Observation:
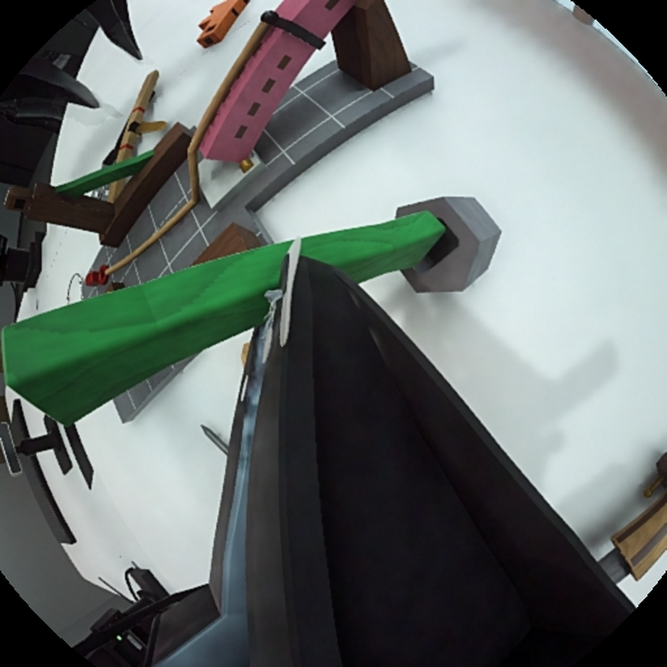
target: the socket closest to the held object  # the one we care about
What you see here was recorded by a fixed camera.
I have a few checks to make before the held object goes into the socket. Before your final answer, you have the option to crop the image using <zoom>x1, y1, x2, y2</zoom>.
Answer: <zoom>290, 160, 470, 340</zoom>
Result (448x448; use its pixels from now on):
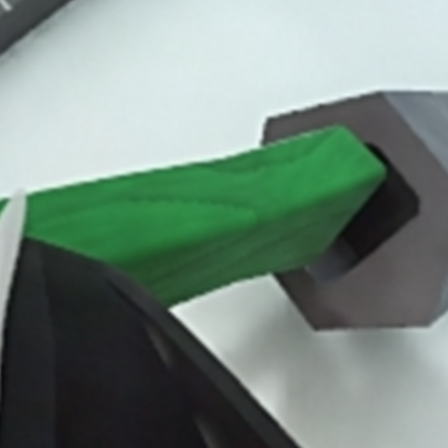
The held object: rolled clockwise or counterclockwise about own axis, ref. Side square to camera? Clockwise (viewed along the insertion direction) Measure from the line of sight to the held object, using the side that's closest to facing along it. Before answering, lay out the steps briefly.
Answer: Across its leading end, its midline runs from (301, 171) to (351, 222)
Square to the camera, that would run from (316, 161) to (335, 231)
So it's rolled about 34° counterclockwise
Final answer: counterclockwise
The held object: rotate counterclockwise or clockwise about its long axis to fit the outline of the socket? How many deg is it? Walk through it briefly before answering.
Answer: Across its leading end, its midline runs from (301, 171) to (351, 222)
Matched to the socket, that would run from (304, 168) to (348, 225)
So it's rolled about 7° counterclockwise
Final answer: 7° clockwise
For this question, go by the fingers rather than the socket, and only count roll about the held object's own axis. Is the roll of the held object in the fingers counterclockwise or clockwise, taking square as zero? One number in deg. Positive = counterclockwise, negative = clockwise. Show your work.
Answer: Across its leading end, its midline runs from (301, 171) to (351, 222)
Square in the fingers, that would run from (304, 168) to (348, 225)
So it's rolled about 7° counterclockwise
Final answer: 7
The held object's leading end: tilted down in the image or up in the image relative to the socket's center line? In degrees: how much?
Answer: 1° down
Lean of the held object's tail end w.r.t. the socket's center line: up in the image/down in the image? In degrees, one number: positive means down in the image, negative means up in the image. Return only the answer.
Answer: -1
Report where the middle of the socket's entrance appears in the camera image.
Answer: (346, 217)
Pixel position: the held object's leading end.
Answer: (326, 196)
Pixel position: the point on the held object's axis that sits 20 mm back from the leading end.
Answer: (221, 223)
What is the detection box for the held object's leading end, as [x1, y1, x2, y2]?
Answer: [265, 119, 394, 269]
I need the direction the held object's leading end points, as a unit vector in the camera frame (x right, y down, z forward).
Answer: [0.70, -0.37, 0.61]
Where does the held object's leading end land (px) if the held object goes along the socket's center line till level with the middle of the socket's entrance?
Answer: (345, 190)
